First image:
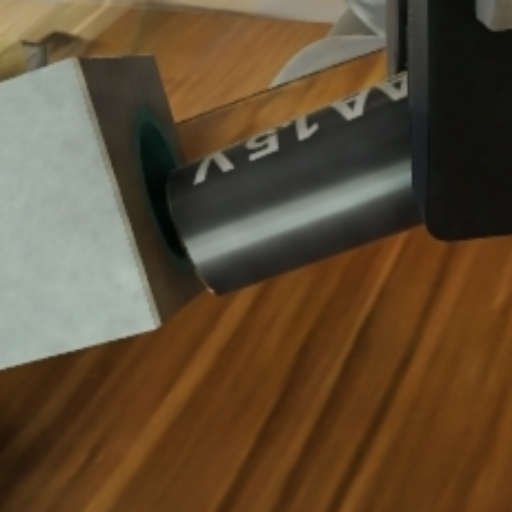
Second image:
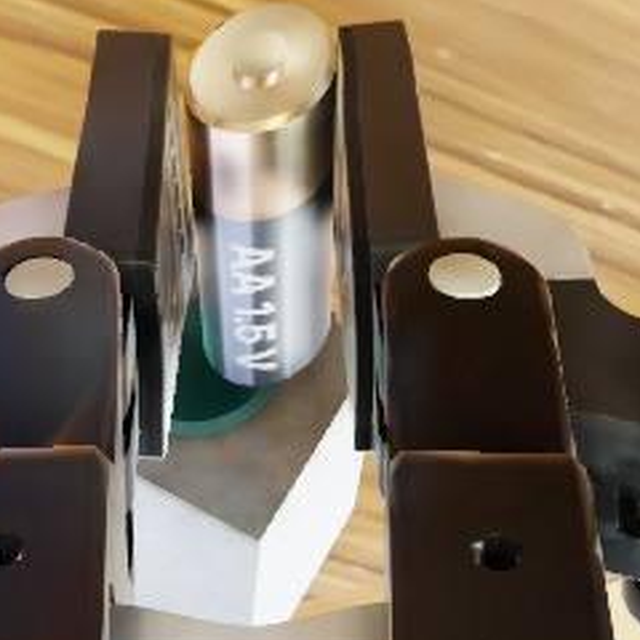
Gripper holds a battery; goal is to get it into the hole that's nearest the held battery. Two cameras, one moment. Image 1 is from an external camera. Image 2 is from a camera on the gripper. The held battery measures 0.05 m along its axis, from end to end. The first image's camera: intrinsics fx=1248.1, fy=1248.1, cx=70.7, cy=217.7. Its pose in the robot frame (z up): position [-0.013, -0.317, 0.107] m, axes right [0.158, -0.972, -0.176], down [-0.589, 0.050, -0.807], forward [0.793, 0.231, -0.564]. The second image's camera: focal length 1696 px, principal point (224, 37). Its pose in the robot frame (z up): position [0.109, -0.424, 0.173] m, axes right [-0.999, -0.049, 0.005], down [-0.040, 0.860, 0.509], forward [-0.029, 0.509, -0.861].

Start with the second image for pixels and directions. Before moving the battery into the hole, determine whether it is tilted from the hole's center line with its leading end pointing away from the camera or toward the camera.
Away

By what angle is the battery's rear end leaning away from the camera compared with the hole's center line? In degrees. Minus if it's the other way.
-4

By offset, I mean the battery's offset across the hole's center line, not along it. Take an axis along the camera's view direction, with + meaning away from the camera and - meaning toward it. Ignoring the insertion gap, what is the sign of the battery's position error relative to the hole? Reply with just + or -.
+

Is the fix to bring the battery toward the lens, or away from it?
Toward the lens, 3 mm.

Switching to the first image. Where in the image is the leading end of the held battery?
(190, 234)

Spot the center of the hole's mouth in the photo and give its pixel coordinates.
(165, 189)

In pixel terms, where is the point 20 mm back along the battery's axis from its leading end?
(362, 166)

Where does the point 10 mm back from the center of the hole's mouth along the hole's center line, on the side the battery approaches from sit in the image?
(247, 164)

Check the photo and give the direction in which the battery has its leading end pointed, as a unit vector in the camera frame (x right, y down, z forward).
[-0.87, 0.36, 0.34]

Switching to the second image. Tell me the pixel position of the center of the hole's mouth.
(206, 364)

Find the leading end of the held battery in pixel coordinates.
(266, 334)

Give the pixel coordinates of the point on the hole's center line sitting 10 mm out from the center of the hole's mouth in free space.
(209, 313)

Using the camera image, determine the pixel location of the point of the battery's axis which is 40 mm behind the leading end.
(260, 119)

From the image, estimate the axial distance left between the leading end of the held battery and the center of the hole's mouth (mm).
3 mm

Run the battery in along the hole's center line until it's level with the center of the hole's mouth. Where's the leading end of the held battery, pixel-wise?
(265, 347)

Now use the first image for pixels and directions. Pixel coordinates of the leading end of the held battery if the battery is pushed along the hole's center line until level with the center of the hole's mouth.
(168, 240)
